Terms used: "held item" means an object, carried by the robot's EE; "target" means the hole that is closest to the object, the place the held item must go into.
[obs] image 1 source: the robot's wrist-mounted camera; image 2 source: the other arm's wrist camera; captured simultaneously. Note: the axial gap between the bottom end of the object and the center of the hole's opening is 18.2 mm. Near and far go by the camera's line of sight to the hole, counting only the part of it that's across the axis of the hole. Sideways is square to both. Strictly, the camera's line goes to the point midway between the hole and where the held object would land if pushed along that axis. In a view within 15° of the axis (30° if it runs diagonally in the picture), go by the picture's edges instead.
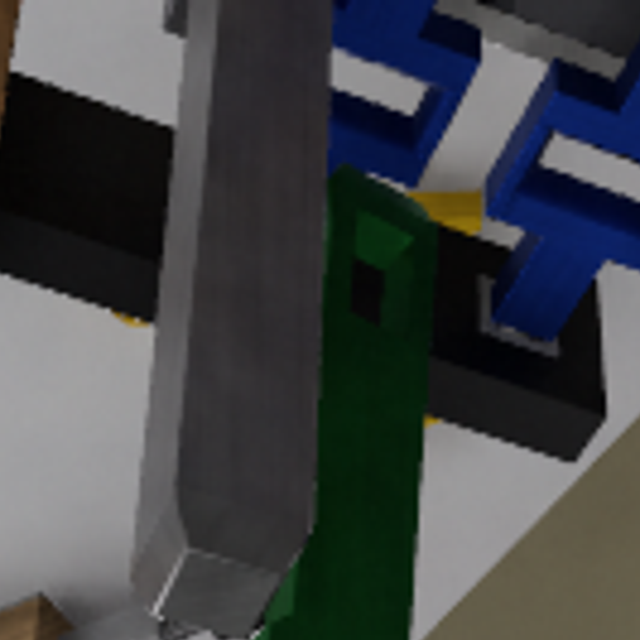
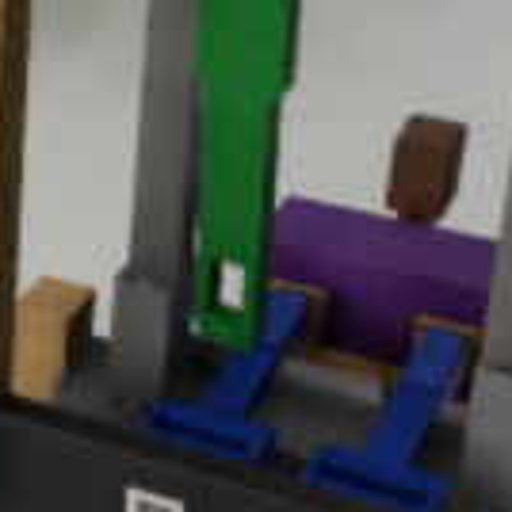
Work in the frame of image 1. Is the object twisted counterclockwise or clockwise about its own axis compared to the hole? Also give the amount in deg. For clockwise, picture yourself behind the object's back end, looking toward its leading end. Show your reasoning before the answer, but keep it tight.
Across its leading end, its midline runs from (332, 163) to (419, 210)
Matched to the hole, that would run from (328, 170) to (423, 204)
So it's rolled about 10° clockwise
Answer: 10° clockwise
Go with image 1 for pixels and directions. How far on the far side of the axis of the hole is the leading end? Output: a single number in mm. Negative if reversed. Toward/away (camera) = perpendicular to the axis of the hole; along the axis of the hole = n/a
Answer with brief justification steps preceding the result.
Image 1: leading end at (376, 187), hole at (350, 92)
Image 2: leading end at (228, 344), hole at (205, 430)
Let g be the gap along the axis, d the offset away from image 1's camera, and s the offset to the right in image 1
s ≈ 2.8 mm
In image 1 it looks 8.4 mm out along the axis: 0.55 g + 0.84 d - 0.01 s = 8.4
In image 2 it looks 16.5 mm out along the axis: 0.84 g - 0.53 d + 0.08 s = 16.5
Solving: g = 18.2 mm, d = -1.9 mm
Answer: -1.9
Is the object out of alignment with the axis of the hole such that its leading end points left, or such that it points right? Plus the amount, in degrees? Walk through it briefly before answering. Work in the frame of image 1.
Leading end at (376, 187)
50 mm back along its center line: (340, 602)
If it were straight, that would be at (369, 560)
The difference has a component of 27.9 px left
At about 11.78 px/mm, that's 27.9 / 11.78 = 2.4 mm
Its back end leans asin(2.4 / 50) = 3° that way, so its leading end points right
Answer: 3° right
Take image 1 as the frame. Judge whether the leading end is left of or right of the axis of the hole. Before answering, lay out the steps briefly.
Leading end at (376, 187), hole at (350, 92)
Gap along the axis ≈ 18.2 mm
Pushed straight in, it lands at (378, 75)
Its miss has a component of 27.3 px right
Scale that way ≈ 9.85 px/mm
Offset = 27.3 / 9.85 = 2.8 mm
Answer: right
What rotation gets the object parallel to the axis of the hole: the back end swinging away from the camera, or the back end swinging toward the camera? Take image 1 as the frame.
toward
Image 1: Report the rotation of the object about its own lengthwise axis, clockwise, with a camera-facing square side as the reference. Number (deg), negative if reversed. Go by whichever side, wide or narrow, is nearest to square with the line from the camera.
30
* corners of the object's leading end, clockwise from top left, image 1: (341, 152), (428, 200), (410, 221), (323, 174)
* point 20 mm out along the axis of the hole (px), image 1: (346, 216)
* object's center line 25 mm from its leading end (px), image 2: (234, 233)
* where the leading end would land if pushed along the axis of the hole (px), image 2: (220, 426)
